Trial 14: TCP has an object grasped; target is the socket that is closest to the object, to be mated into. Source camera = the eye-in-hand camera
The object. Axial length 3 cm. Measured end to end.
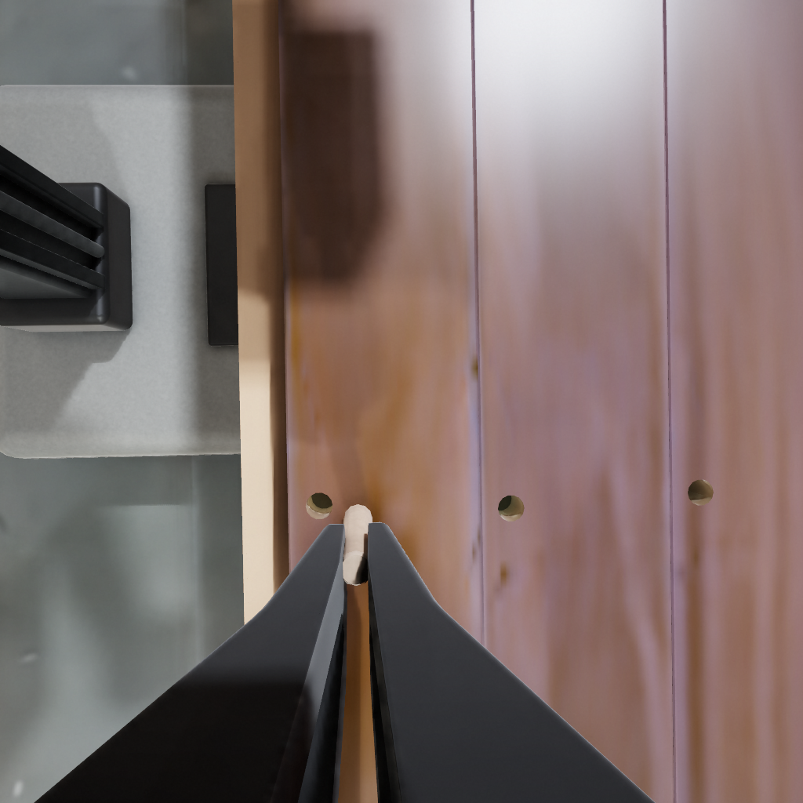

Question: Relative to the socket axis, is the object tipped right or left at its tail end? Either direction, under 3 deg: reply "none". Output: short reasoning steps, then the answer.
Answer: Leading end at (358,517)
30 mm back along its center line: (355,569)
If it were straight, that would be at (353,553)
The difference has a component of 2.3 px right
At about 6.47 px/mm, that's 2.3 / 6.47 = 0.4 mm
Its tail end leans asin(0.4 / 30) = 1° that way, so its leading end points left
Final answer: none
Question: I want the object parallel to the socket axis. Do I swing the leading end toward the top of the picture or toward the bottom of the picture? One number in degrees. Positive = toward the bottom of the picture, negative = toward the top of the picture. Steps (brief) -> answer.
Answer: Leading end at (358,517)
30 mm back along its center line: (355,569)
If it were straight, that would be at (353,553)
The difference has a component of 16.5 px toward the bottom of the picture
At about 6.44 px/mm, that's 16.5 / 6.44 = 2.6 mm
Its tail end leans asin(2.6 / 30) = 5° that way, so its leading end points toward the top of the picture
Final answer: 5
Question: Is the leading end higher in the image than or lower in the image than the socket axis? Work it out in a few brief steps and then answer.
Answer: Leading end at (358,517), socket at (319,505)
Gap along the axis ≈ 2.7 mm
Pushed straight in, it lands at (358,514)
Its miss has a component of 9.1 px toward the bottom of the picture
Scale that way ≈ 4.89 px/mm
Offset = 9.1 / 4.89 = 1.9 mm
Final answer: Lower
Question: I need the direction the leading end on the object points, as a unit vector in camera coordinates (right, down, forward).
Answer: [-0.05, -0.10, 0.99]
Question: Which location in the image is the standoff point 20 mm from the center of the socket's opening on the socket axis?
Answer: (309,525)
